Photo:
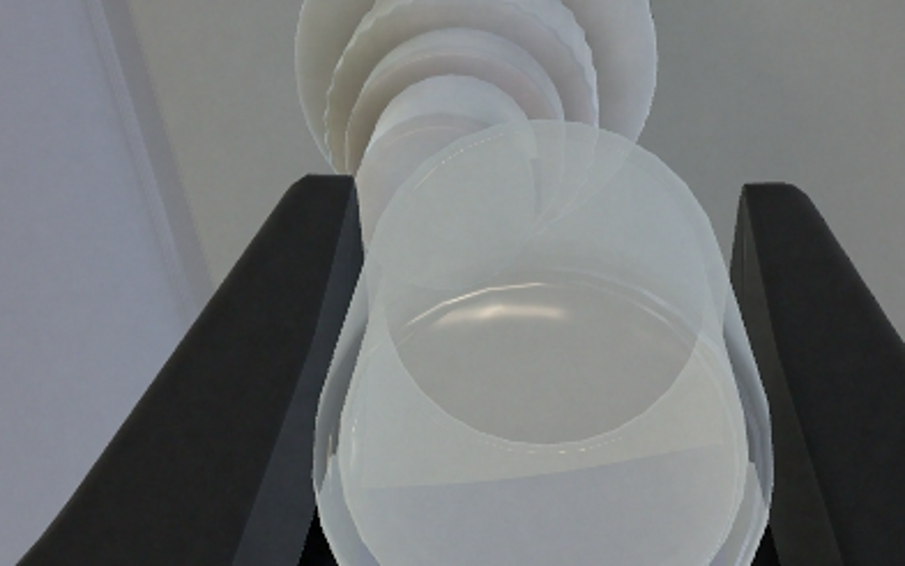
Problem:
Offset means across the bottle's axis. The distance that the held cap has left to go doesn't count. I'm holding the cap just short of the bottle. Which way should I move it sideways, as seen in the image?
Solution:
Left.

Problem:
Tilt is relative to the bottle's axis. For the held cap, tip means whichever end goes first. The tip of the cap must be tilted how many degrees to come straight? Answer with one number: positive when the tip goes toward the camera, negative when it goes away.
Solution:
+2°

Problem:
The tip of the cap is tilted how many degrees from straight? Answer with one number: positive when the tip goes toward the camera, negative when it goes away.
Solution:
-2°

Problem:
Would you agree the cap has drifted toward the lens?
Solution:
Yes

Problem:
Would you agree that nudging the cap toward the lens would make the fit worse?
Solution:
Yes
